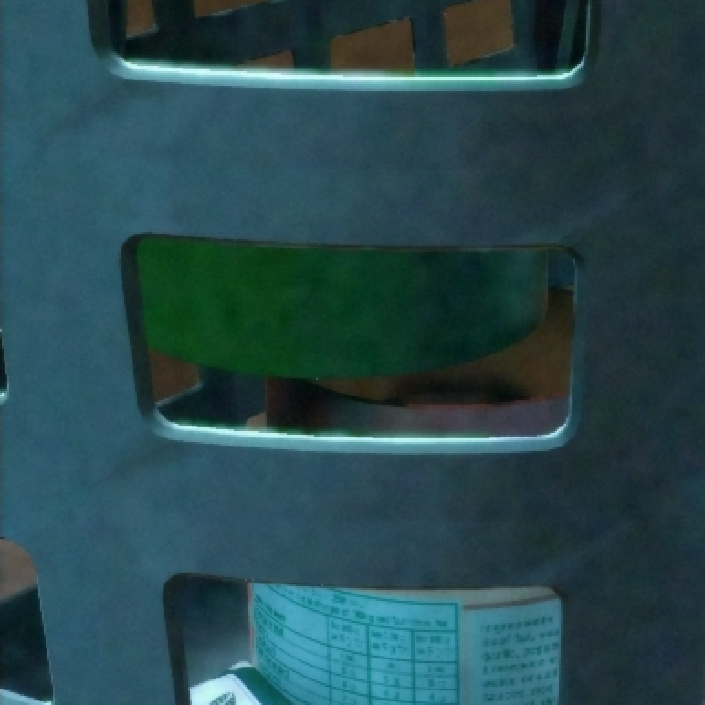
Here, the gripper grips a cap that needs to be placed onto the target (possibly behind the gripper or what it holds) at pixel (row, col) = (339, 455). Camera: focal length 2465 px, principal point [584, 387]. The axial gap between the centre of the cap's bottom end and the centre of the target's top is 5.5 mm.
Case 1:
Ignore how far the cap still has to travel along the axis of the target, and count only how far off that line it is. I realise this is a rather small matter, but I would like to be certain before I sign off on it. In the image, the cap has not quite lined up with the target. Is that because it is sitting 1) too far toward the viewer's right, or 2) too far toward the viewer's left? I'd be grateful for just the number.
2
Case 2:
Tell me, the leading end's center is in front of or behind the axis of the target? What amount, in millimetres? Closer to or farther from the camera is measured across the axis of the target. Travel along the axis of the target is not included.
behind, 3.8 mm
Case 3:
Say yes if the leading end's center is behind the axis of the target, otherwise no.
yes
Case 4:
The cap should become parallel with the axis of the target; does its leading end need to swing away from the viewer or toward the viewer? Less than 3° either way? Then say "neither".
neither
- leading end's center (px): [330, 300]
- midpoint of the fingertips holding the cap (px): [331, 211]
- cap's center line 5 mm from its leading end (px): [330, 269]
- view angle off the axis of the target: 70.1°
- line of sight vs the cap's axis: 70.2°
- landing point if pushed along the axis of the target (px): [331, 333]
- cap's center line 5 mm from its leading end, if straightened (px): [329, 269]
